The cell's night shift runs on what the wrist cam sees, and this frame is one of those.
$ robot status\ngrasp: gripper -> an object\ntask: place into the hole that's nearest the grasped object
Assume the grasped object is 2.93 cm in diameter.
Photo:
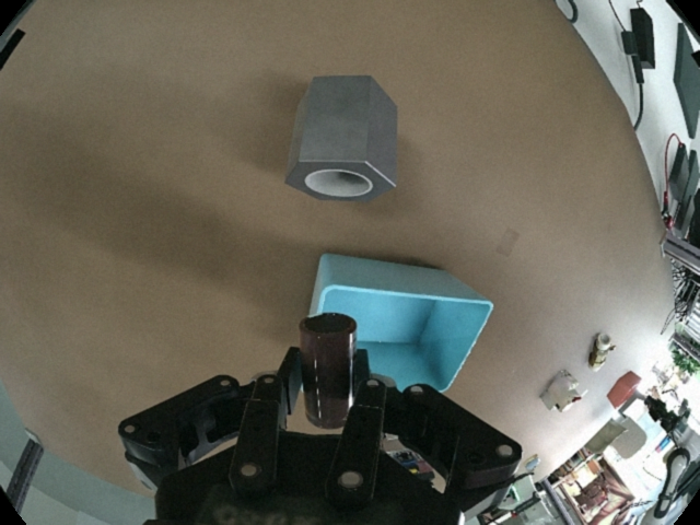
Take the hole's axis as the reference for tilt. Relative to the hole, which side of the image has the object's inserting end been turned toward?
Left
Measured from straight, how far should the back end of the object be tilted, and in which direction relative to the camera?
20°, toward the camera
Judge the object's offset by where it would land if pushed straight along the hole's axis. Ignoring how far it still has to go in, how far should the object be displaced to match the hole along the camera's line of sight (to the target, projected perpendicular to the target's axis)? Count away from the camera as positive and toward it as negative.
-4.8 mm
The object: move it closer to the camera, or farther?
Closer
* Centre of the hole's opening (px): [338, 184]
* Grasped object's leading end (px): [327, 322]
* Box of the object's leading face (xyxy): [298, 311, 357, 336]
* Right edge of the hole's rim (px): [369, 187]
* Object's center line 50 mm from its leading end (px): [329, 400]
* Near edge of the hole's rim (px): [339, 171]
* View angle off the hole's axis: 67 degrees
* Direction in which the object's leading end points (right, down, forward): [0.01, -0.98, -0.22]
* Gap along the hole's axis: 70.0 mm
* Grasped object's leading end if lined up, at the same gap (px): [326, 323]
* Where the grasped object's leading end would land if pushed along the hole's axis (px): [338, 187]
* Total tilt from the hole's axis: 20 degrees
